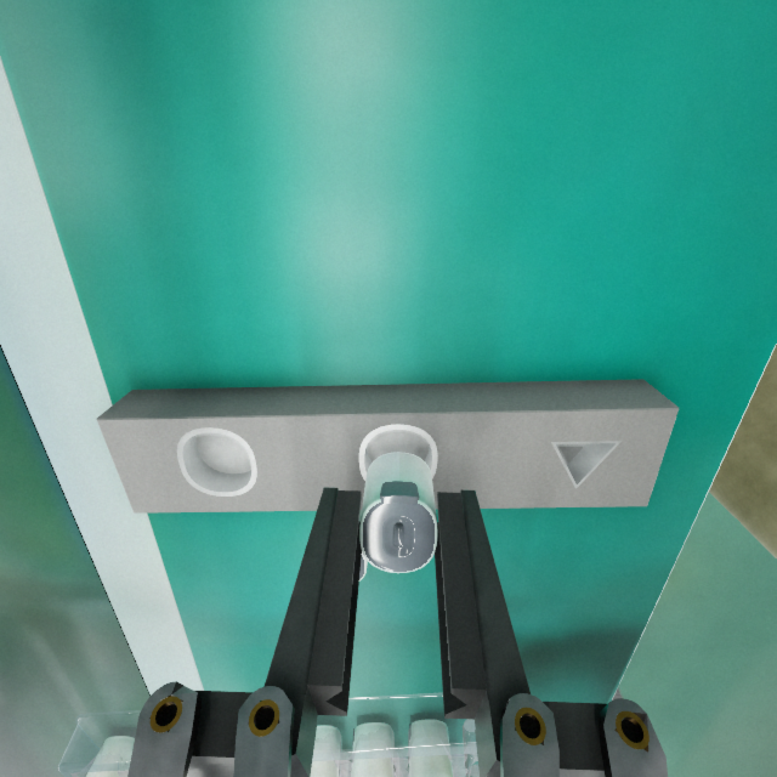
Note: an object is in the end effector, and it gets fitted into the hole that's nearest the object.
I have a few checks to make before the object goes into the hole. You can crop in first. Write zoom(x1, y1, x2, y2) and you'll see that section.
zoom(290, 380, 500, 590)
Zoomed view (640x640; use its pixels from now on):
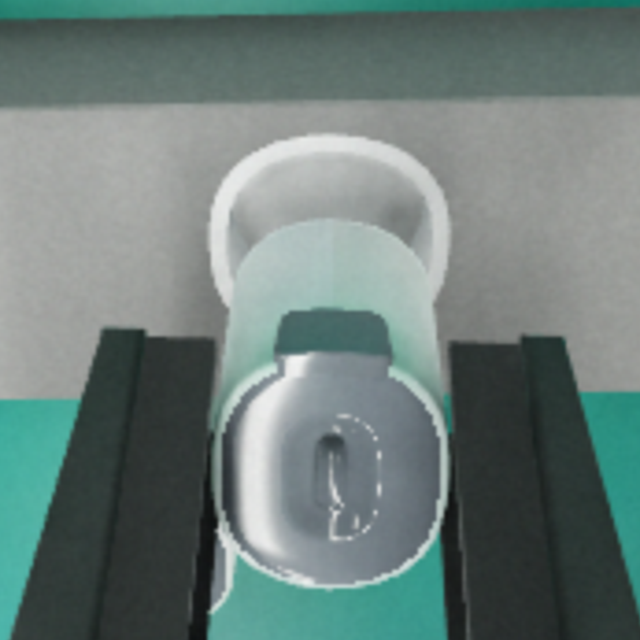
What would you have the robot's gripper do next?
Tilt the object's back end 12° away from the viewer, pivoting on its leading end. Shift the object 4.9 mm toward the viewer. Then push it straight in.
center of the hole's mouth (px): (329,246)
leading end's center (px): (331,322)
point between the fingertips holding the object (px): (330,412)
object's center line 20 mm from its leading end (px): (330,402)
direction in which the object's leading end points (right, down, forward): [0.03, -0.25, 0.97]
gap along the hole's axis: 10.3 mm
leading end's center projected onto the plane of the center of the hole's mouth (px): (330,274)
